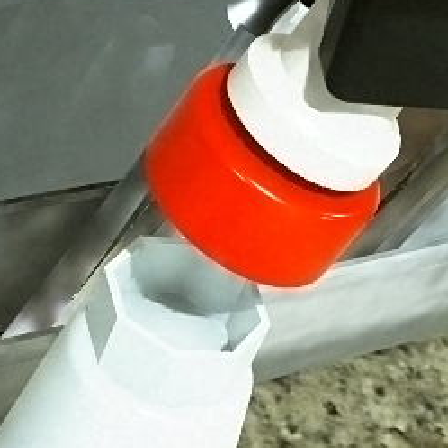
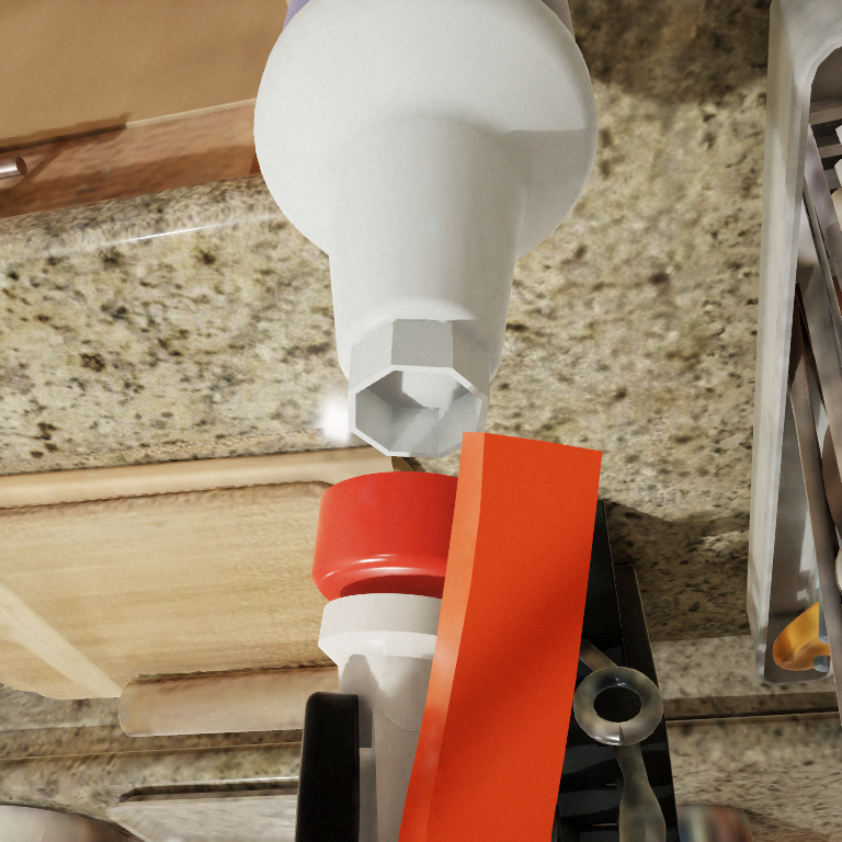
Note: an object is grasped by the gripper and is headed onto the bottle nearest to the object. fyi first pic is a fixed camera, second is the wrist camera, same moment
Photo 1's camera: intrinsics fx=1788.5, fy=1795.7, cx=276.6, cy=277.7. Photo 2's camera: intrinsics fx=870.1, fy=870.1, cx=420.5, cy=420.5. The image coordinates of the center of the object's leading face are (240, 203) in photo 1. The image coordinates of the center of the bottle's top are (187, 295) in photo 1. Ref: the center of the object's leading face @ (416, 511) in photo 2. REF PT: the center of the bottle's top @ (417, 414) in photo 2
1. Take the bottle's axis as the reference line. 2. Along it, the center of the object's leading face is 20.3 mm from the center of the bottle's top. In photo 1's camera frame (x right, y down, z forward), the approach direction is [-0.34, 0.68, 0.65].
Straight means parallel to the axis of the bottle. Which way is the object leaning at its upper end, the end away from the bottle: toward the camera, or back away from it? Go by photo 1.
Back away from it
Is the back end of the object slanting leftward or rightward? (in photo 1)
It slants rightward.
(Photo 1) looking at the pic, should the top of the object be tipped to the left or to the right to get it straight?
left
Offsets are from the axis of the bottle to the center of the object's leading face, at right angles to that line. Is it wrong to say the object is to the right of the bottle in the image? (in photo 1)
No
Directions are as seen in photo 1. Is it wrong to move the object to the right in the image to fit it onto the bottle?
Yes
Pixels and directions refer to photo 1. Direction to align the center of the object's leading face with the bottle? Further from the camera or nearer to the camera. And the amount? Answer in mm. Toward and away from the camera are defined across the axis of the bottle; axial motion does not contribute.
nearer, 1.3 mm
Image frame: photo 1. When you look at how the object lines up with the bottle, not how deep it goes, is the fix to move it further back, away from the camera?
No
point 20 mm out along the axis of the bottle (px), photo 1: (228, 205)
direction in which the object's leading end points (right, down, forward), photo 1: [-0.53, 0.64, 0.56]
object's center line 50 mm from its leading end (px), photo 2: (396, 835)
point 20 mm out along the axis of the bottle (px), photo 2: (414, 503)
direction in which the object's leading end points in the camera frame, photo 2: [0.05, -0.88, 0.47]
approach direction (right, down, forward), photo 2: [0.02, -0.76, 0.65]
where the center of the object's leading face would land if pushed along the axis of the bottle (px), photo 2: (418, 421)
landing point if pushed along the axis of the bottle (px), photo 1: (198, 294)
